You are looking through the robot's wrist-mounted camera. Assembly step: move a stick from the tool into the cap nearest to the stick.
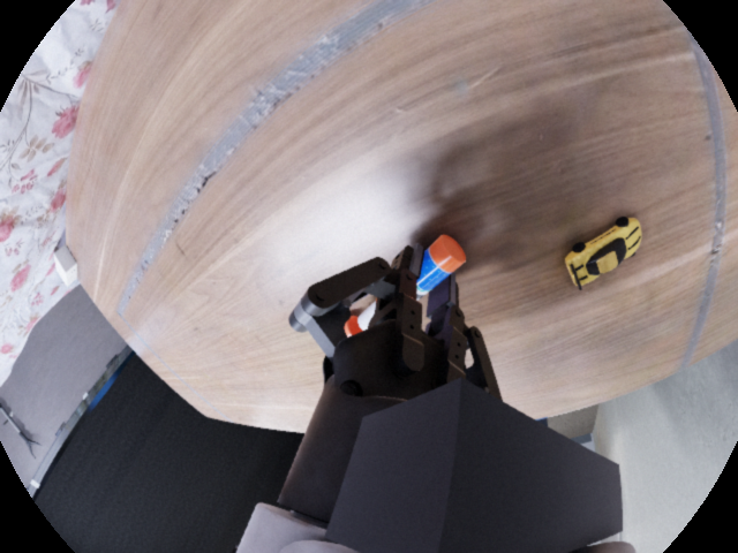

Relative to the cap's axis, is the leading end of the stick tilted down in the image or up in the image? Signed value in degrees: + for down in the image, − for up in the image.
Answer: 10
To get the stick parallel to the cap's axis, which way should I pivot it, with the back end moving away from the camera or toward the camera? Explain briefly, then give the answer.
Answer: Leading end at (367, 323)
50 mm back along its center line: (401, 294)
If it were straight, that would be at (411, 302)
The difference has a component of 4.5 px toward the camera
At about 0.6 px/mm, that's 4.5 / 0.6 = 7.5 mm
Its back end leans asin(7.5 / 50) = 9° that way, so its leading end points away from the camera
Final answer: Away
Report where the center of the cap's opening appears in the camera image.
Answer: (357, 327)
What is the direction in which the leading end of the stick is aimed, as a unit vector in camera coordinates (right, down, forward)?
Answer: [-0.53, 0.57, 0.63]
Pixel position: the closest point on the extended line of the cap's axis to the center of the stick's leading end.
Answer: (368, 322)
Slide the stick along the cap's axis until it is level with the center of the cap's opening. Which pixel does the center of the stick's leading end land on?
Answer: (355, 329)
